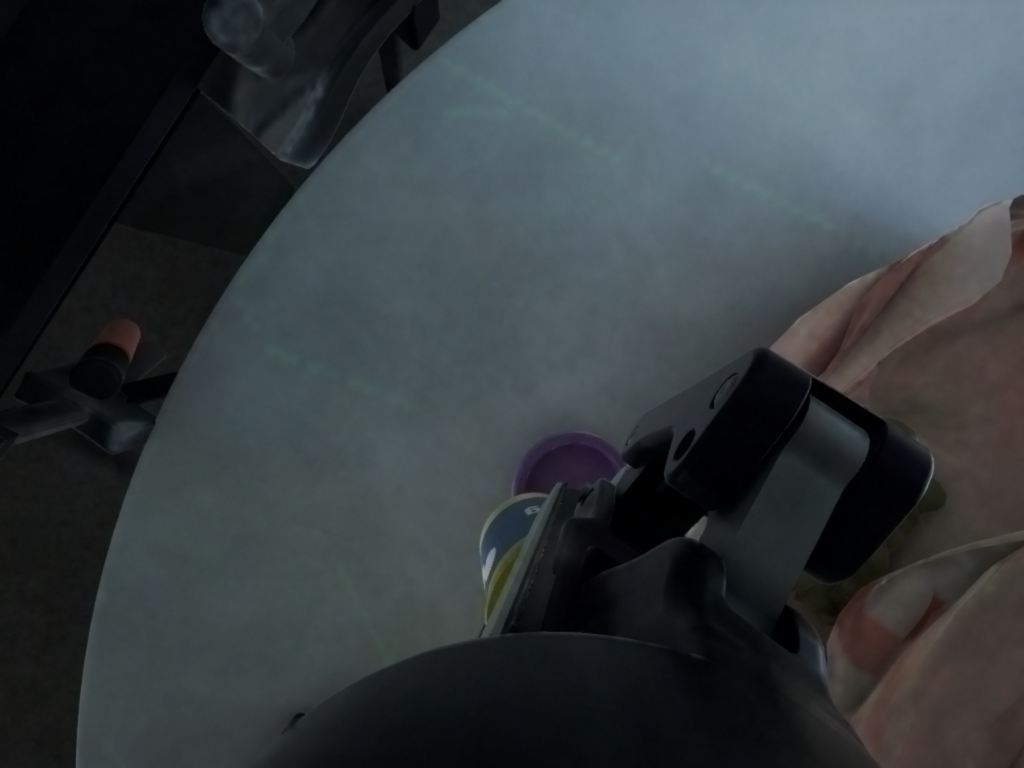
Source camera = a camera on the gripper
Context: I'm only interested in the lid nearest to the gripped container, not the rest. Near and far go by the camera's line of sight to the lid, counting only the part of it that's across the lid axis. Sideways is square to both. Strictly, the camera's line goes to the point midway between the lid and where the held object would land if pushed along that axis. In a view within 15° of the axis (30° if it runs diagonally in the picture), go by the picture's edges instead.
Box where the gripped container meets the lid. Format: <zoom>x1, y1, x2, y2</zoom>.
<zoom>300, 370, 670, 740</zoom>
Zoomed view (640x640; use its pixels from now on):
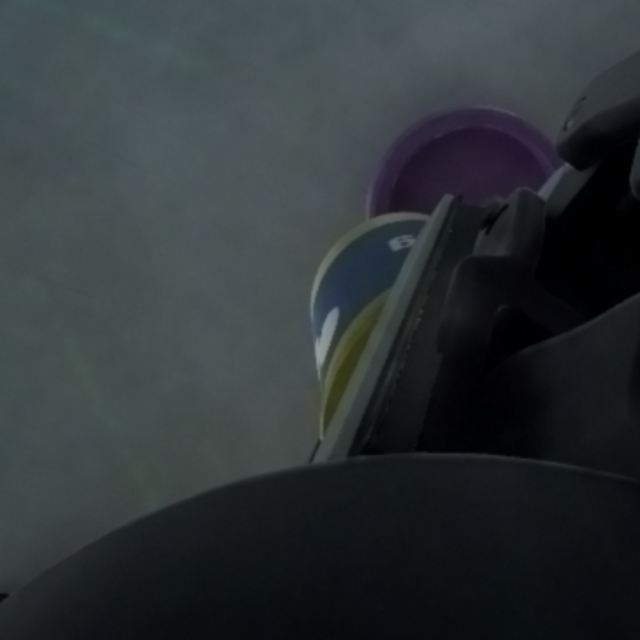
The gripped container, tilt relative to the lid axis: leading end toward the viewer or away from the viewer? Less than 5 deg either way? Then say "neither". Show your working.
If it were straight, the gripped container would be seen about 26° from end-on
It's seen about 27° from end-on
Its back end leans 27 - 26 = 1° away from the viewer, so its leading end points toward the viewer
Answer: neither
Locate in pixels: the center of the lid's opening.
[475, 216]
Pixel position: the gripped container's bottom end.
[398, 297]
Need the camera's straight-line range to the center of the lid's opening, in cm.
22.9 cm
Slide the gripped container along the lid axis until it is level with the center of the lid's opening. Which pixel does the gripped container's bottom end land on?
[379, 254]
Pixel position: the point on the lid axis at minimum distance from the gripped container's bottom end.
[505, 254]
